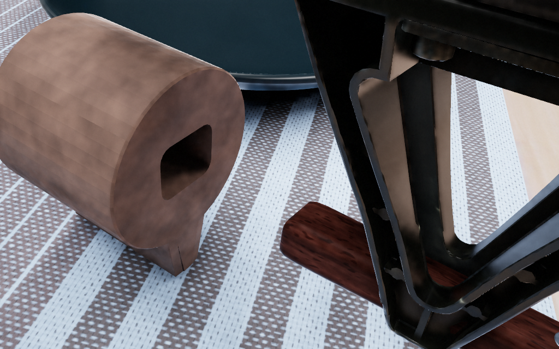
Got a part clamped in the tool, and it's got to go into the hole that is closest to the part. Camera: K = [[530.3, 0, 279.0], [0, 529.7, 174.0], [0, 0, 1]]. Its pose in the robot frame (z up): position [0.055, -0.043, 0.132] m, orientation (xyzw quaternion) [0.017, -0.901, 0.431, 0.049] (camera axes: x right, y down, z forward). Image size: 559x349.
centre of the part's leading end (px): (293, 224)
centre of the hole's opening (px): (187, 162)
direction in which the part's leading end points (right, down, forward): [-0.83, -0.40, 0.40]
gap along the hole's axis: 33.3 mm
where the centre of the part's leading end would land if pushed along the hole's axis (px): (189, 169)
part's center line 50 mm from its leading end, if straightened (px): (493, 331)
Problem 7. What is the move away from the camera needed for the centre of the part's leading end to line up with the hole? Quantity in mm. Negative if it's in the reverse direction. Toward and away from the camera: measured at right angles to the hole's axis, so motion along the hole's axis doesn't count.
-2.6
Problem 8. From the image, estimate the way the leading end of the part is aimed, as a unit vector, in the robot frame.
[0.82, -0.57, -0.03]
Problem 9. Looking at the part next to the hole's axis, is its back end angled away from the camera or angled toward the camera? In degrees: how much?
toward, 1 degree
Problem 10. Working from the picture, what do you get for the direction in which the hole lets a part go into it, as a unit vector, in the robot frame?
[0.83, -0.56, 0.00]
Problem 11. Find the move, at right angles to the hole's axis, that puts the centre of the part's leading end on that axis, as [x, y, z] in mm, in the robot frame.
[0.4, 0.6, 2.9]
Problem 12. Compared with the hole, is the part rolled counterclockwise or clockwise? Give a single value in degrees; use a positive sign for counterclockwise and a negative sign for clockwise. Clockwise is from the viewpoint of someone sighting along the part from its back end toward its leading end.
-7
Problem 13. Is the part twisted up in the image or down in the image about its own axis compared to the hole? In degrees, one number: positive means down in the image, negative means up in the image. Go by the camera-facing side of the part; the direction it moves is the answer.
-7
